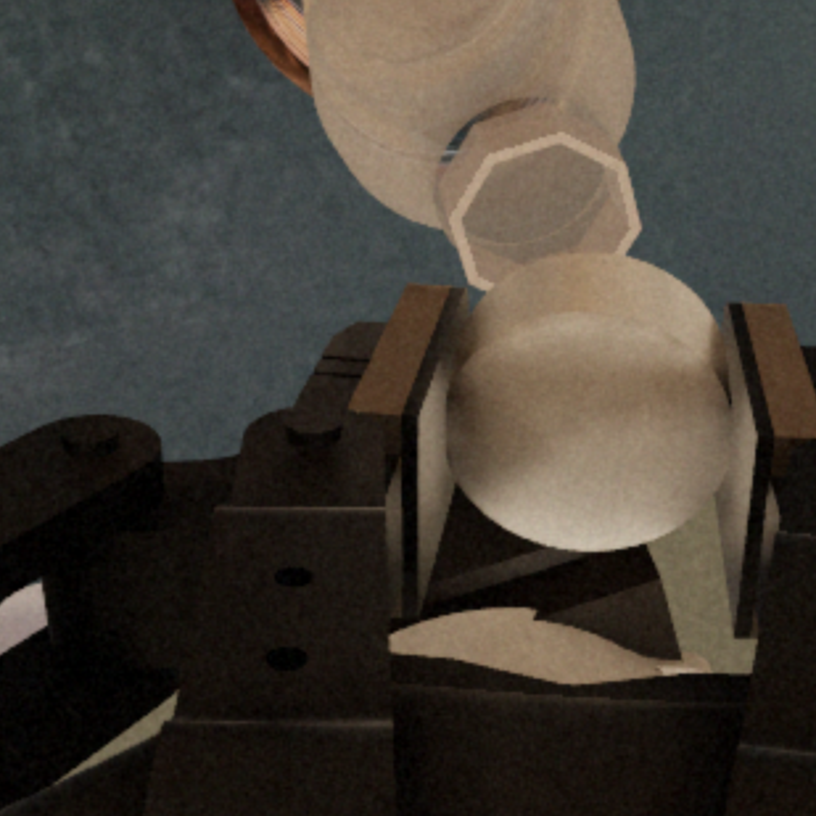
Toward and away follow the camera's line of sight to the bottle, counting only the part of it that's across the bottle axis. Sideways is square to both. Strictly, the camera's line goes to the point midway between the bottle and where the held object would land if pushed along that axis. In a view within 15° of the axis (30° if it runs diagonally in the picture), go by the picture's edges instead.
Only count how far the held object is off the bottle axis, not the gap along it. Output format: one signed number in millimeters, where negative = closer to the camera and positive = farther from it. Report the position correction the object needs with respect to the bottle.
-5.5
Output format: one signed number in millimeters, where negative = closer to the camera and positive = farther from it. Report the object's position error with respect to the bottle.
5.5
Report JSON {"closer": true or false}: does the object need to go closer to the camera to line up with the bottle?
{"closer": true}
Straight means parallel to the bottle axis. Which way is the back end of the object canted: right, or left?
It's canted left.
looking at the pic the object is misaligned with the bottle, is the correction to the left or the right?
to the right
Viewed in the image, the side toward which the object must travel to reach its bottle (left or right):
Right
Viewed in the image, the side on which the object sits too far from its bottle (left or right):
Left
